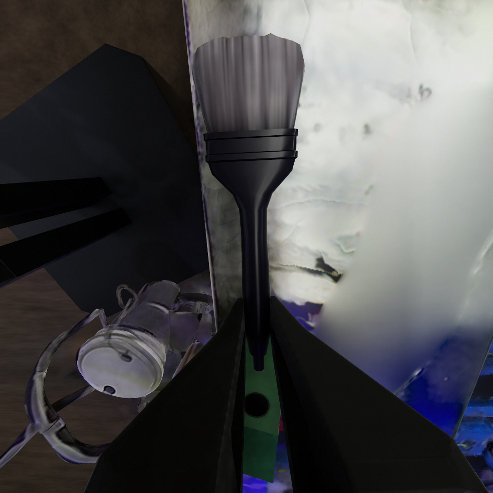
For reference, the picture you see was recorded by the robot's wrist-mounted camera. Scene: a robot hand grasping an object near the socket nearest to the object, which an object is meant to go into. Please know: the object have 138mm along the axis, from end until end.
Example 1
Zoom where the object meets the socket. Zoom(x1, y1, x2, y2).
zoom(170, 260, 340, 430)
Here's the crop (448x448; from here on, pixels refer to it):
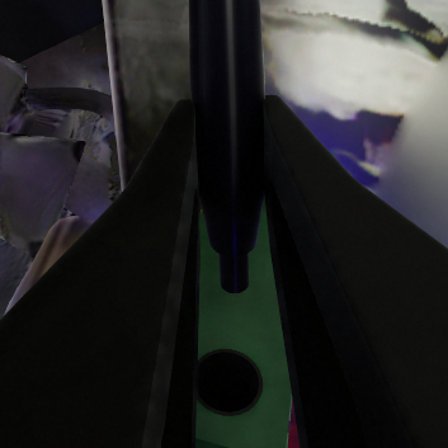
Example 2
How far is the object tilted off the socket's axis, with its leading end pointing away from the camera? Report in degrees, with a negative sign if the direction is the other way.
-2
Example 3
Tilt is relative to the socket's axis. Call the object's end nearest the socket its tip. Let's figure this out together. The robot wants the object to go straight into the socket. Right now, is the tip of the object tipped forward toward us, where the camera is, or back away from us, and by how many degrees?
Forward toward us, 2 degrees.
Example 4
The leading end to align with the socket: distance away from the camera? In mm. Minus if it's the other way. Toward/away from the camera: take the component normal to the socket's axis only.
0
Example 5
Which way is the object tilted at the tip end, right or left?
Right
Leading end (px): (234, 281)
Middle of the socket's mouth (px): (226, 380)
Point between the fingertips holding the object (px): (228, 124)
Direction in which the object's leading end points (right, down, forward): [0.05, 0.96, 0.28]
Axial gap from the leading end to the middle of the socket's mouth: 27 mm
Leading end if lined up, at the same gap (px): (233, 280)
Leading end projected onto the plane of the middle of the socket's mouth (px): (227, 381)
